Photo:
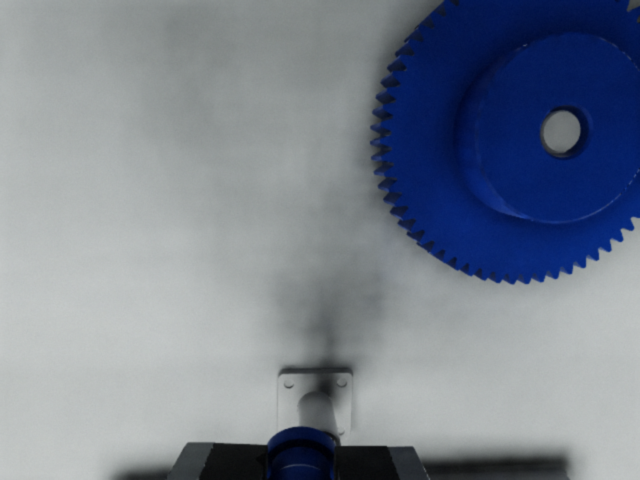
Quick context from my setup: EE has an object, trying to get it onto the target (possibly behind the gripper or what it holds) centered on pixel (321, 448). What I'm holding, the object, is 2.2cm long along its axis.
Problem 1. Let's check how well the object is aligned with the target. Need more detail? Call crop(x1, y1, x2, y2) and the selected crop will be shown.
crop(240, 340, 380, 480)
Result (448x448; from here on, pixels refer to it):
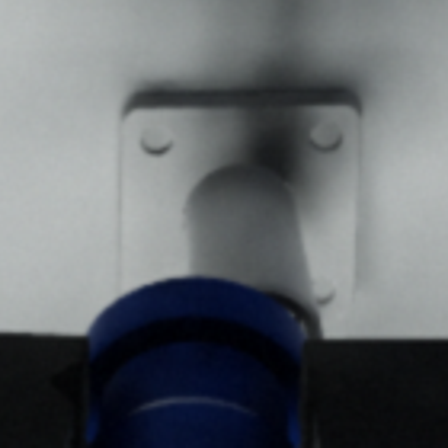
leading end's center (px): (195, 363)
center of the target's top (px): (259, 346)
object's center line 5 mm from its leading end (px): (193, 431)
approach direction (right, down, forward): [-0.09, -0.18, 0.98]
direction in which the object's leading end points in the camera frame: [-0.01, -0.35, 0.94]
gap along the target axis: 1.4 mm
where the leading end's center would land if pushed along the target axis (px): (194, 349)
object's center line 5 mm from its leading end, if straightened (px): (199, 418)
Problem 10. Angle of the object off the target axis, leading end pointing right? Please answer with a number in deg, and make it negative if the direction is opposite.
5
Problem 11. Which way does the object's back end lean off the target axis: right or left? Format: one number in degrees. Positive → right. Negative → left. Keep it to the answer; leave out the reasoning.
-5
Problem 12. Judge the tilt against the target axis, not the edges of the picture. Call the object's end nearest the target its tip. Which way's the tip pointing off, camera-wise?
Toward the camera.
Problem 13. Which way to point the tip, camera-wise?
Away from the camera.
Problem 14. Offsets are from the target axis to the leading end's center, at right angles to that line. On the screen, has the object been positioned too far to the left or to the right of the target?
It has been positioned too far to the left.
